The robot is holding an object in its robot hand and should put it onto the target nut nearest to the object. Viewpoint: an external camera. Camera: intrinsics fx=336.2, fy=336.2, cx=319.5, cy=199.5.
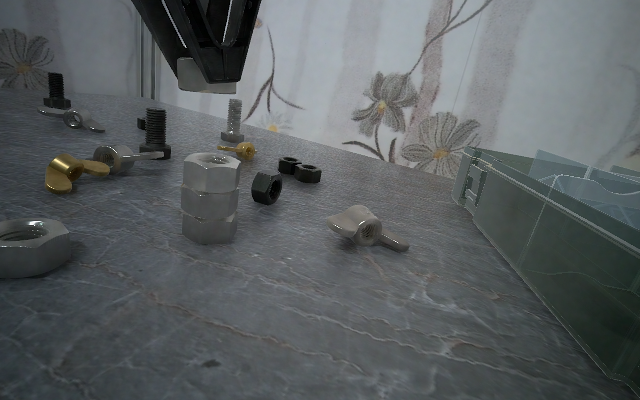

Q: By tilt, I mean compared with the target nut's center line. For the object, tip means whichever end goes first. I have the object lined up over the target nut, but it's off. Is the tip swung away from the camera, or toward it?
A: Toward the camera.
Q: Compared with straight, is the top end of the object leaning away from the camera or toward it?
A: Away
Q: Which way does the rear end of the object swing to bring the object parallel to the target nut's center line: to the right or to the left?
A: Right
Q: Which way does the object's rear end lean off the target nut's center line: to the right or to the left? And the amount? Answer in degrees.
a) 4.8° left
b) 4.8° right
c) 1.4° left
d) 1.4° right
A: a
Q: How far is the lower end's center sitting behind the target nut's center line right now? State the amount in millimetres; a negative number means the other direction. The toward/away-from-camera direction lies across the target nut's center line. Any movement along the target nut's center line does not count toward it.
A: 2
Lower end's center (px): (208, 92)
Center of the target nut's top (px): (214, 158)
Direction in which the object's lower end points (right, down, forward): [-0.08, 0.95, 0.31]
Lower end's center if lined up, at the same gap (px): (218, 94)
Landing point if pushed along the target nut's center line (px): (204, 156)
